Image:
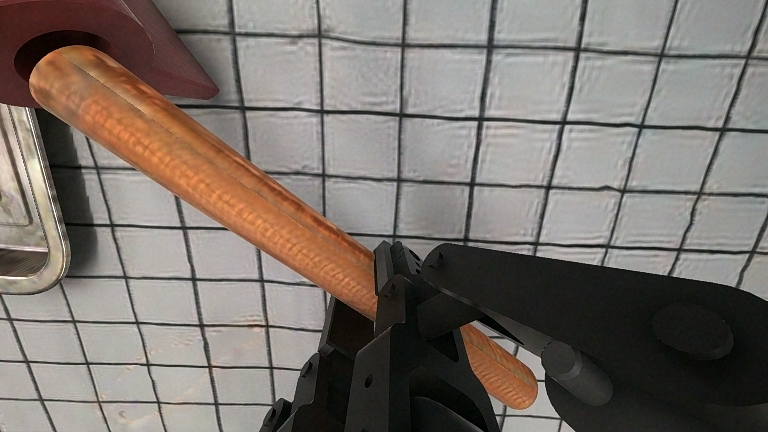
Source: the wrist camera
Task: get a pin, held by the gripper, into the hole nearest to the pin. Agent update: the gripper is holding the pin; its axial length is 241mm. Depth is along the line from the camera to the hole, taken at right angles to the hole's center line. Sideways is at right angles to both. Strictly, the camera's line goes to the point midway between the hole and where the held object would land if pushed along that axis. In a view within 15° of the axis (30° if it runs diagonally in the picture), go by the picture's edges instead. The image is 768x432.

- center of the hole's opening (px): (71, 63)
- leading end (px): (71, 77)
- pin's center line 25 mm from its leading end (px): (151, 133)
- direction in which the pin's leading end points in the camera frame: [-0.74, -0.60, -0.31]
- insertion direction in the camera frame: [-0.55, -0.81, -0.22]
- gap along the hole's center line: 6.0 mm
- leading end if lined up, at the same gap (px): (86, 80)
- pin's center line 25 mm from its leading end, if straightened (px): (131, 146)
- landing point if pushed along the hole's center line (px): (55, 59)
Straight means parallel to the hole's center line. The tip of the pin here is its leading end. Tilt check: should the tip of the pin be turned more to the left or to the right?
right
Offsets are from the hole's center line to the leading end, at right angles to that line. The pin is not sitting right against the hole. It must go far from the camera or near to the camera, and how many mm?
Far from the camera, by 3.1 mm.
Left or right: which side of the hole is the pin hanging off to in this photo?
left
